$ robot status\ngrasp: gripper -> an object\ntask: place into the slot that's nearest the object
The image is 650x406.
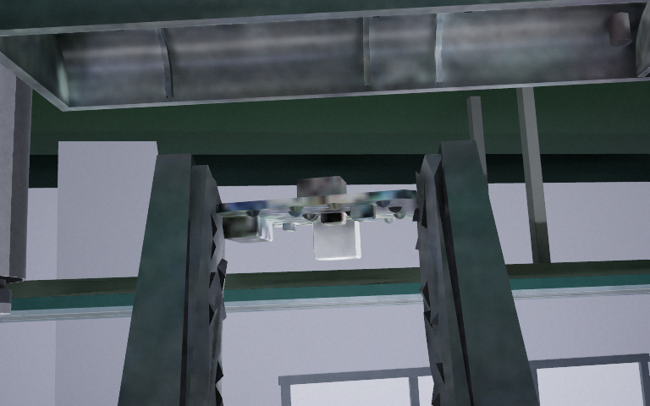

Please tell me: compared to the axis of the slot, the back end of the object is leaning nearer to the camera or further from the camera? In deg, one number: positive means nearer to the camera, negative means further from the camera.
-1
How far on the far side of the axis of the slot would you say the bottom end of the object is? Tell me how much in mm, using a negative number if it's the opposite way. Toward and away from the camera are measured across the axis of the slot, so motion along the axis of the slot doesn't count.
5.1
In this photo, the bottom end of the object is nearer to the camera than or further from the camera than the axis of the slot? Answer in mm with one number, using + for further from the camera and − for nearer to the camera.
5.1
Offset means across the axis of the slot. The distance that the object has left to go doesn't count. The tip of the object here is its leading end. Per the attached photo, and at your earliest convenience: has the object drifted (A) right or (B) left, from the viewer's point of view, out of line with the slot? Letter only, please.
B
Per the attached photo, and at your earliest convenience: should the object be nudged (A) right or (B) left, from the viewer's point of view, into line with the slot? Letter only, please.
A
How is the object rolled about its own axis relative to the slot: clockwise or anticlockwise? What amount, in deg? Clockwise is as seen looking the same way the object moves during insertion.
anticlockwise, 10°
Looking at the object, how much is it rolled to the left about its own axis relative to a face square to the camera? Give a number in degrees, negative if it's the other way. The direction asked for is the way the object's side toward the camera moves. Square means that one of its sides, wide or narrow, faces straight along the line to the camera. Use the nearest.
10
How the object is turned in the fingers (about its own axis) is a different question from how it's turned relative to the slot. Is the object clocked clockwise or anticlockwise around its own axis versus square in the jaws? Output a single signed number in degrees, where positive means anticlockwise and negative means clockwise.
10
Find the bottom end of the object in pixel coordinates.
[321, 181]
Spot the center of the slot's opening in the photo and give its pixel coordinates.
[353, 60]
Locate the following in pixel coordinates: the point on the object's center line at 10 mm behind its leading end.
[325, 253]
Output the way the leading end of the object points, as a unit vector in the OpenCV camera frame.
[-0.05, -0.99, 0.15]
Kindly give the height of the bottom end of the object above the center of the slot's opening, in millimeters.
15.4 mm
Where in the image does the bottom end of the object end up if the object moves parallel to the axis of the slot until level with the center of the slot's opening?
[316, 75]
